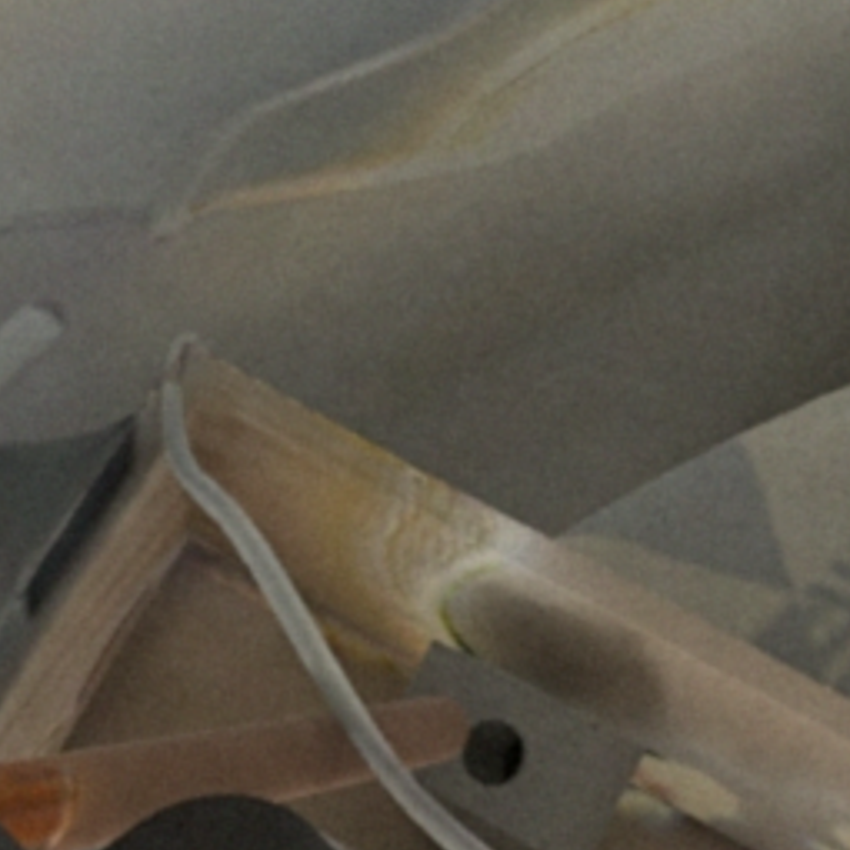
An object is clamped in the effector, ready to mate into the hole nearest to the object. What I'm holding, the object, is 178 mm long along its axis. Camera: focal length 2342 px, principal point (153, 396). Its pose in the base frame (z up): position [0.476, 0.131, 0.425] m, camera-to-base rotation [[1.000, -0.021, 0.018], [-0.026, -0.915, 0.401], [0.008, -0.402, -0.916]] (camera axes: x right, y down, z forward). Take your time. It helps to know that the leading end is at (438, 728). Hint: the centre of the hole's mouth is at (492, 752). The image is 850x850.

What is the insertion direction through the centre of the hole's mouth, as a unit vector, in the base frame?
[0.50, 0.09, -0.86]
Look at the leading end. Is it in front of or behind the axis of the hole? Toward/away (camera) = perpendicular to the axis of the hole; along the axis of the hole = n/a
in front
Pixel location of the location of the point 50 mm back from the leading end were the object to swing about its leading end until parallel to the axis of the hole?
(286, 675)
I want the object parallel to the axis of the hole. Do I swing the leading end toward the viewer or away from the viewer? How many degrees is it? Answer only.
toward, 10°
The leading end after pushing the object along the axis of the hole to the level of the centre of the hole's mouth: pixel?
(513, 754)
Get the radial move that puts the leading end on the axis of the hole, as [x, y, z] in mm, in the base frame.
[-3.0, 0.8, -1.6]
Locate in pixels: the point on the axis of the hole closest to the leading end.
(416, 726)
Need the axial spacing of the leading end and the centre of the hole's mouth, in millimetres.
30.3 mm
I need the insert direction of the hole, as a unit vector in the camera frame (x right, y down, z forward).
[0.49, 0.25, 0.83]
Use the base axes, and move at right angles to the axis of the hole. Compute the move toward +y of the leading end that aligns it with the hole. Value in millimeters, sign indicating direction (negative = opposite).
0.8
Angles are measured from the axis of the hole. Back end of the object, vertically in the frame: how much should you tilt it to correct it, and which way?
8°, up
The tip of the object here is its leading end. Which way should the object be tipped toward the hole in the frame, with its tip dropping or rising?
dropping
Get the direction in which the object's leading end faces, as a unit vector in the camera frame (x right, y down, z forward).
[0.39, 0.07, 0.92]
